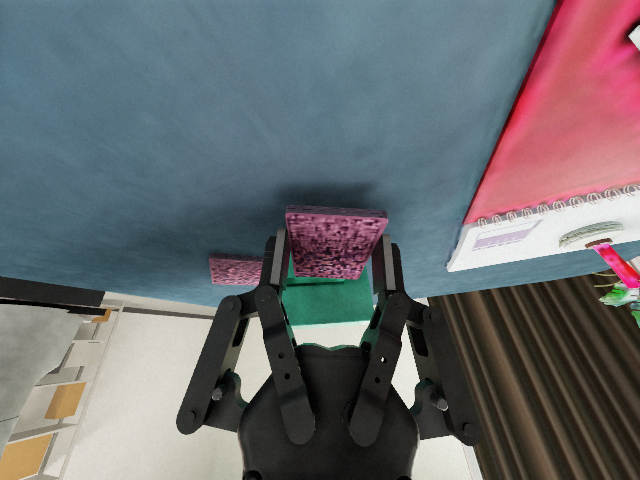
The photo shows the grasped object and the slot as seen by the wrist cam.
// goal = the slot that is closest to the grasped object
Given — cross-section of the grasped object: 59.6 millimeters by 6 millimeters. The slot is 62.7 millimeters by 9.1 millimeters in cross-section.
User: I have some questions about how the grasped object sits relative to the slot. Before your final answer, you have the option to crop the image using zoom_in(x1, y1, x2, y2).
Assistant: zoom_in(250, 180, 390, 320)
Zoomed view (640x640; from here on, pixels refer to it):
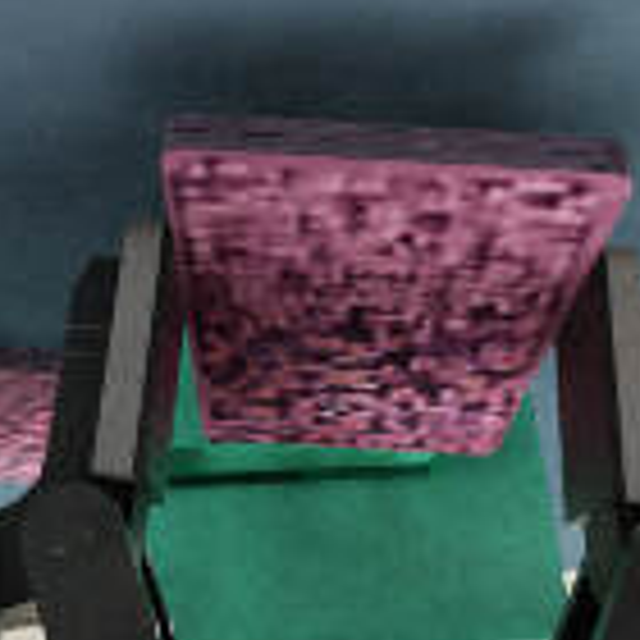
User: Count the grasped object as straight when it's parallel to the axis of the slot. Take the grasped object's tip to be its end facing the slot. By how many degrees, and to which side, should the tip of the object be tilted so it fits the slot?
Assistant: 4° to the left
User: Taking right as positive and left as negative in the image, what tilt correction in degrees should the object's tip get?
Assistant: -4°
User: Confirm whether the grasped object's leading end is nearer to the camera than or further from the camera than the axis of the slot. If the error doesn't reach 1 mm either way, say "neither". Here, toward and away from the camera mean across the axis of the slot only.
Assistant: further
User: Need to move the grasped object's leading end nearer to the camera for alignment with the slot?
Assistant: yes
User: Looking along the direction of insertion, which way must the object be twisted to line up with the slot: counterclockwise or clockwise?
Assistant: counterclockwise
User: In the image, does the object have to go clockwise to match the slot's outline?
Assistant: No.
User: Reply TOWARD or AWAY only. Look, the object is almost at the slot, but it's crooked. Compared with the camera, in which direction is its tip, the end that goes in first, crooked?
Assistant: TOWARD
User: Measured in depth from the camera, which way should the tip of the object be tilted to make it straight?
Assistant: Away from the camera
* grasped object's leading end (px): (349, 434)
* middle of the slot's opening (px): (307, 461)
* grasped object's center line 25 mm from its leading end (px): (358, 379)
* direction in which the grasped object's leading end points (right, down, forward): [-0.04, 0.55, 0.84]
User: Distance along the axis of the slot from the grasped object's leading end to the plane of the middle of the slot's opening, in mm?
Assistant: Can't tell exactly at this size: roughly 0 to 17 mm. A closer look would settle it.
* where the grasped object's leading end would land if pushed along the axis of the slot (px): (342, 452)
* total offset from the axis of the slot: 8.0 mm
